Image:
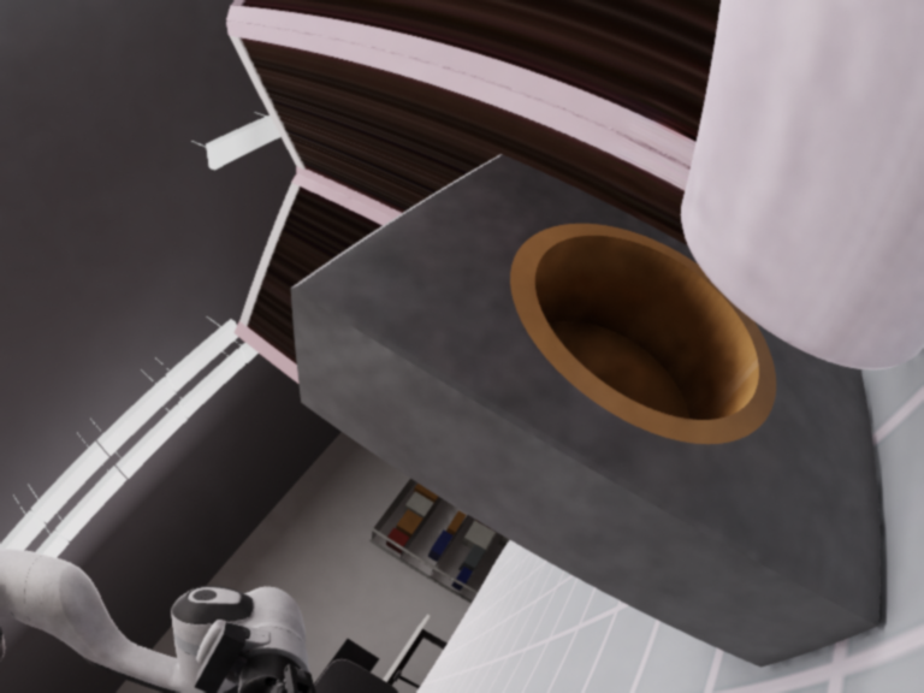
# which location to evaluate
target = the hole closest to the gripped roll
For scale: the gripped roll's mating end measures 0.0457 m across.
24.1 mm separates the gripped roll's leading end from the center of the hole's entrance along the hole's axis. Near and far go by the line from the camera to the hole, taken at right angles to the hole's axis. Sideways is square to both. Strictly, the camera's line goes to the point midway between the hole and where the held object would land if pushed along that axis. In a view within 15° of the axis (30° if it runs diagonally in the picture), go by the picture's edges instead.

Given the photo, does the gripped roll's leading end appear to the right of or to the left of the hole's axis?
right

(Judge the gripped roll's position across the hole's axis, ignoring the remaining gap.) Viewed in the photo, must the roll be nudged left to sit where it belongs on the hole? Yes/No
Yes

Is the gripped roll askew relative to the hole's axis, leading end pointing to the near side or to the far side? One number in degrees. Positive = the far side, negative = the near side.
12

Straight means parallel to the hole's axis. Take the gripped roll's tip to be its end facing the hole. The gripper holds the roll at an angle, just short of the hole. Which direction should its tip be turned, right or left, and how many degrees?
Left, 9 degrees

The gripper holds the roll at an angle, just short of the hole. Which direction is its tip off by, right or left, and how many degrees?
Right, 9 degrees

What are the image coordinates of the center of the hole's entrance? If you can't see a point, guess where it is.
[655, 313]

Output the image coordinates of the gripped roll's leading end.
[809, 259]

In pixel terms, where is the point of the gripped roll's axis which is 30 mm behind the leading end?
[878, 85]

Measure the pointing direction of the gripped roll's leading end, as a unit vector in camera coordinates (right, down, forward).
[0.06, 0.65, 0.76]

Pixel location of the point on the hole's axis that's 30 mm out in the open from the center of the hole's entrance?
[736, 172]

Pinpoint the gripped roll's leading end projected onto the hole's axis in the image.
[719, 203]

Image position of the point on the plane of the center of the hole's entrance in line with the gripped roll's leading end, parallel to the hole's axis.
[734, 360]

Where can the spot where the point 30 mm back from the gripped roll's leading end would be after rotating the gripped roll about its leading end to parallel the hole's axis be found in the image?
[905, 100]
